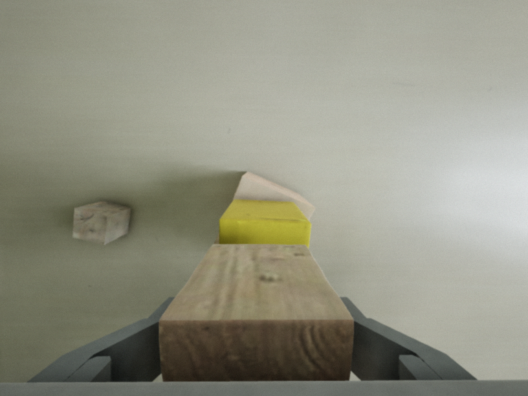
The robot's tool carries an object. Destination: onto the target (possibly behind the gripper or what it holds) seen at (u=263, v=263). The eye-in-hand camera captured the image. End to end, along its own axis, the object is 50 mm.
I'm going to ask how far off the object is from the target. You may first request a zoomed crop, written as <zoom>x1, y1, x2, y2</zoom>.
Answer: <zoom>160, 106, 450, 396</zoom>
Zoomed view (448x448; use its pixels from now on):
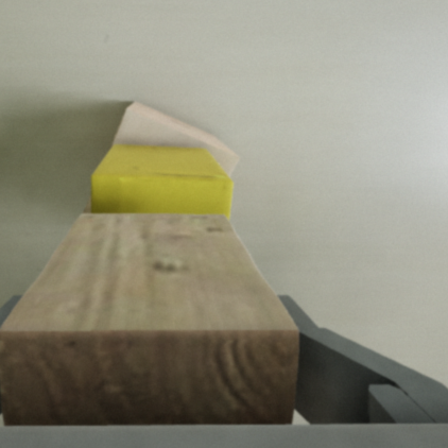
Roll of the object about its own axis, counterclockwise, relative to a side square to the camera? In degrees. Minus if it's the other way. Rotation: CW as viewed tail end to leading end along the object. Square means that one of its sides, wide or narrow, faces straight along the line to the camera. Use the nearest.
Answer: +1
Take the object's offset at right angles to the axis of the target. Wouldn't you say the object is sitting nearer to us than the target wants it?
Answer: No
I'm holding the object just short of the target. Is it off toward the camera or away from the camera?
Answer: It's off away from the camera.
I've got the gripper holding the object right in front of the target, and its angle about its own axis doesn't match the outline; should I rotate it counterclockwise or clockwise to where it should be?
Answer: Rotate it 2° clockwise.
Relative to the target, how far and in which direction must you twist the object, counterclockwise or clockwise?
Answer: Twist it 2° clockwise.
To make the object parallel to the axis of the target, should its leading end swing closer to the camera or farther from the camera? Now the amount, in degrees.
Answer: closer, 4 deg
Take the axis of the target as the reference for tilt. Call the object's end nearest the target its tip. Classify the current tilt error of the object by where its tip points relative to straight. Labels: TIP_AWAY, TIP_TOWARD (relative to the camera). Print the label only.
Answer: TIP_AWAY
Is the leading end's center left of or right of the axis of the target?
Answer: left
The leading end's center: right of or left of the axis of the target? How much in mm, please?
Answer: left, 2.7 mm
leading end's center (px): (152, 279)
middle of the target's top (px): (159, 243)
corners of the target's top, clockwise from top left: (89, 174), (235, 181), (221, 304), (89, 300)
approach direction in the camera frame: [-0.02, -0.20, 0.98]
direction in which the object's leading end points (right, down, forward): [-0.02, -0.12, 0.99]
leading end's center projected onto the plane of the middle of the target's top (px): (153, 245)
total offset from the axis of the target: 2.8 mm
